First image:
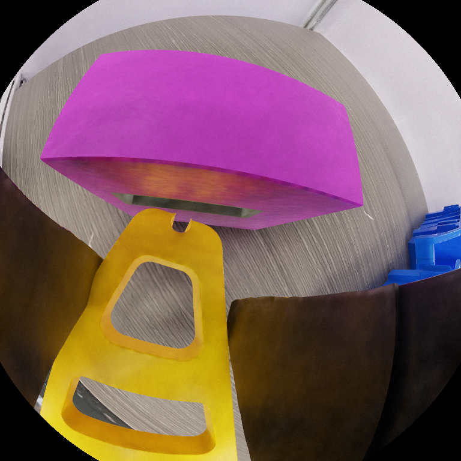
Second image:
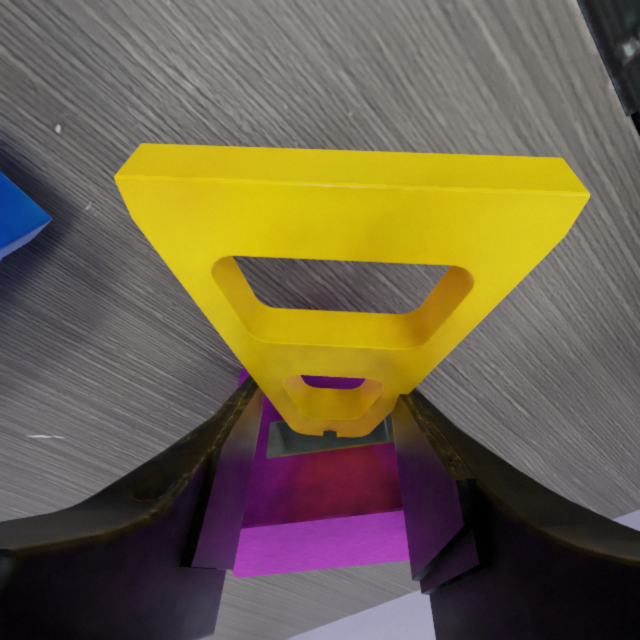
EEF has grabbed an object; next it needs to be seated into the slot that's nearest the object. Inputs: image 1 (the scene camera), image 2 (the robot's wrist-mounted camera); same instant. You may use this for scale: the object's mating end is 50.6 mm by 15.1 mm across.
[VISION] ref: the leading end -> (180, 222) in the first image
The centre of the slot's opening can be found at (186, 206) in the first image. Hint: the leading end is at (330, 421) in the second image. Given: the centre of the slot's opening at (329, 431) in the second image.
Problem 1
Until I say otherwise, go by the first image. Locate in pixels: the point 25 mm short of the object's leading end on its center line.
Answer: (163, 280)

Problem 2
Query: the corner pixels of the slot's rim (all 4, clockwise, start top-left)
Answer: (118, 193), (255, 210), (241, 217), (131, 204)

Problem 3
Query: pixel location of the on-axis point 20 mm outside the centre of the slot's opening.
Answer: (181, 253)

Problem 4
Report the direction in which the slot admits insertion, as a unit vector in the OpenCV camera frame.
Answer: [0.09, -0.99, 0.10]

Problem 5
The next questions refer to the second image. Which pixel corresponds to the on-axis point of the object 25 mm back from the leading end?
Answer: (332, 395)

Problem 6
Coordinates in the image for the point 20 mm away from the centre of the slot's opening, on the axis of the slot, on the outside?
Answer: (322, 403)

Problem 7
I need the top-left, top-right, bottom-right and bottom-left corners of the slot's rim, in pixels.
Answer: (276, 423), (383, 408), (389, 440), (273, 455)

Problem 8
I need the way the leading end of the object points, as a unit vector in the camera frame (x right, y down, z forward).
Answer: [-0.01, 0.64, 0.77]

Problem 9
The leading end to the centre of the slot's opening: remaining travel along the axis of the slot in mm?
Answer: 7 mm

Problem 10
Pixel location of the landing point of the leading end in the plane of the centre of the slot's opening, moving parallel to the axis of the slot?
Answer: (332, 431)

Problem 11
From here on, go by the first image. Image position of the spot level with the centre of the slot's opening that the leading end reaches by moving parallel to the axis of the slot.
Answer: (183, 205)

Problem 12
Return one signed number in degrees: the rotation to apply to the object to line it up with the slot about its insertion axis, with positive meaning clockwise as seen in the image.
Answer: -6

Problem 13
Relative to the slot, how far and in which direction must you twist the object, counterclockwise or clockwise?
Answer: Twist it 6° counterclockwise.

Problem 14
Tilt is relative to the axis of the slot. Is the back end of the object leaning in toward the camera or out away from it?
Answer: toward

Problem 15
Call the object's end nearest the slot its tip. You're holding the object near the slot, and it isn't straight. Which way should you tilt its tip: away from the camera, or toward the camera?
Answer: toward

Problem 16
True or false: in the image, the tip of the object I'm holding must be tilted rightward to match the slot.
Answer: False

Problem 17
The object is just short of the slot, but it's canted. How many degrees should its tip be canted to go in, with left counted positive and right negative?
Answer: +11°
